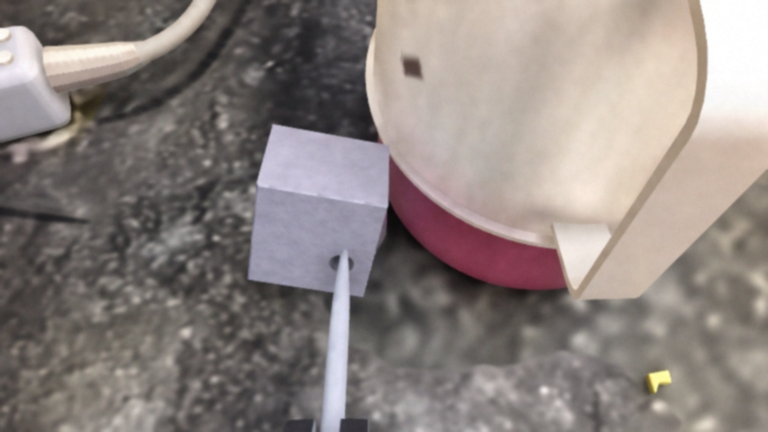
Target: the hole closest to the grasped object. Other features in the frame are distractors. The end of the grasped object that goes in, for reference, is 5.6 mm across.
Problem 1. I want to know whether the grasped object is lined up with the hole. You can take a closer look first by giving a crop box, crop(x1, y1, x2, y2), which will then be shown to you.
crop(280, 180, 410, 310)
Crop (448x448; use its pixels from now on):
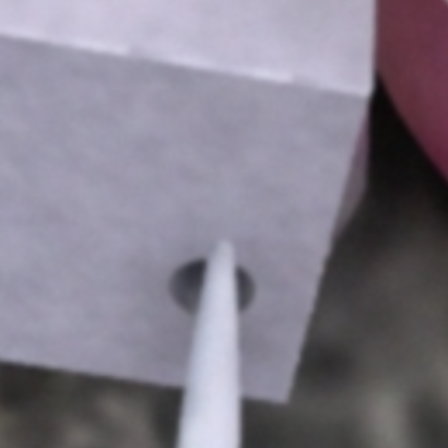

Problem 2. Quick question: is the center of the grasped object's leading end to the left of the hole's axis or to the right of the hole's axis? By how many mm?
right, 1 mm

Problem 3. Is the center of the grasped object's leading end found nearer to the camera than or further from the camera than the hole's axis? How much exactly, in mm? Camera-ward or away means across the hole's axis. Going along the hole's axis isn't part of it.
nearer, 6 mm

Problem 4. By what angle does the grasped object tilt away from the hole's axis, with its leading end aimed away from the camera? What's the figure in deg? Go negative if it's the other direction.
-1.8

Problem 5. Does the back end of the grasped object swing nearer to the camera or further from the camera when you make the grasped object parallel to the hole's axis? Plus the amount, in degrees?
nearer, 1.8°
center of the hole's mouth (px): x=212, y=288
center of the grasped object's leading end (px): x=221, y=249
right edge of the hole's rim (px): x=252, y=292
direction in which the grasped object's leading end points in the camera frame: [0.00, -0.68, 0.73]

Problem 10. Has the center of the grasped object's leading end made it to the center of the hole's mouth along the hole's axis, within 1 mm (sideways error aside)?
yes
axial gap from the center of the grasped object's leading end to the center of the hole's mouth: 0 mm
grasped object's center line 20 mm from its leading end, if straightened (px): x=207, y=404
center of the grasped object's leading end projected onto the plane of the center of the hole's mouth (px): x=222, y=246
